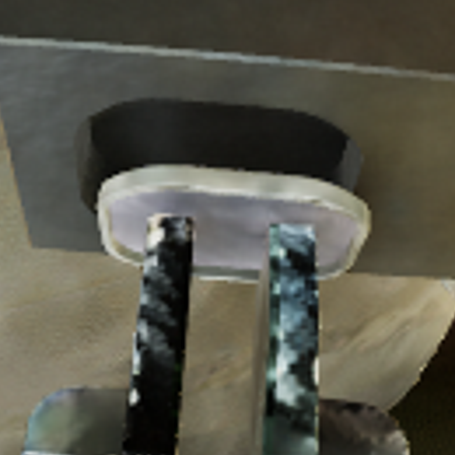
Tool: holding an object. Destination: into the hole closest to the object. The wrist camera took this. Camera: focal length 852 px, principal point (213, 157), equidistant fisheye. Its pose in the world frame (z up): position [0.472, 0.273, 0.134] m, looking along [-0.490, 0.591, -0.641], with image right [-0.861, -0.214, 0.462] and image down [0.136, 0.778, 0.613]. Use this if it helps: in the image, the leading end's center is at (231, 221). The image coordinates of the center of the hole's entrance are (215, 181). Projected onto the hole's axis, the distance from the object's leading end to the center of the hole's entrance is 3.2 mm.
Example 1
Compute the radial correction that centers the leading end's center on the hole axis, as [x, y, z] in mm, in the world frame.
[4.2, -5.0, -0.5]

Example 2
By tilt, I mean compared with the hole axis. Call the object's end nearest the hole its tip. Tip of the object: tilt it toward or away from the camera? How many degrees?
Away, 8°

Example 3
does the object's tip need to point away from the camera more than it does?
yes

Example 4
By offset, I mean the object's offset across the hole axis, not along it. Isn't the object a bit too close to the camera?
No

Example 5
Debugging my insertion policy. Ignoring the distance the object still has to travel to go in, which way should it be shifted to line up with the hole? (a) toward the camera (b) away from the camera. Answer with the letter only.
a

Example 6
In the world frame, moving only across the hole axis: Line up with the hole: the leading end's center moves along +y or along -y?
-y

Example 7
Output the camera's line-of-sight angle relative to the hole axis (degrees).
56

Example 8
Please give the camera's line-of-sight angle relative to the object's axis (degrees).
66

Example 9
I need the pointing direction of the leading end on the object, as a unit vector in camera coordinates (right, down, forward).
[0.08, -0.88, 0.47]

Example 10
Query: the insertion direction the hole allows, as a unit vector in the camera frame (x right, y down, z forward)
[0.06, -0.81, 0.59]

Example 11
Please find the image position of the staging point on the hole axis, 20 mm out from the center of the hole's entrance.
(206, 300)

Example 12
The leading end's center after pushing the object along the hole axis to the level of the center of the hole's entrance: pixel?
(232, 203)
